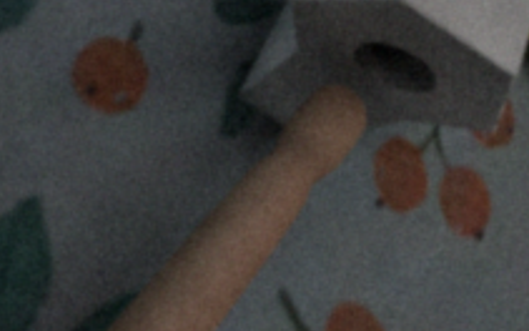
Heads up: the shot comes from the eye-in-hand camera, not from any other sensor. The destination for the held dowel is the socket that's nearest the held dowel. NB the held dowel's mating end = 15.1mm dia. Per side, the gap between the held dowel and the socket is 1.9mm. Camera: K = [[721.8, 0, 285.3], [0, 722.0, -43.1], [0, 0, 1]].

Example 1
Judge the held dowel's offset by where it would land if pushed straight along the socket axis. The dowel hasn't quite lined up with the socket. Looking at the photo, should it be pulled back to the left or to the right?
It should be pulled back to the right.

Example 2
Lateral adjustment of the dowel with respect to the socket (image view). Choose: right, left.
Right

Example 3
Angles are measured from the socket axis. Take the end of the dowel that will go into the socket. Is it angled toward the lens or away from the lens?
Toward the lens

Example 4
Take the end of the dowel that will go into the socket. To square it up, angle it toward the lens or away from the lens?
Away from the lens

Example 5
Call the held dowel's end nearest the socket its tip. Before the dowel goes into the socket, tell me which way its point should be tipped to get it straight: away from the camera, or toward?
Away

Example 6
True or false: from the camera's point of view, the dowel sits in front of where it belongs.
False

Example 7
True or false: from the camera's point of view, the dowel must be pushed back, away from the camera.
False

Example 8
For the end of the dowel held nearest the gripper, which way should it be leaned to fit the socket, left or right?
right
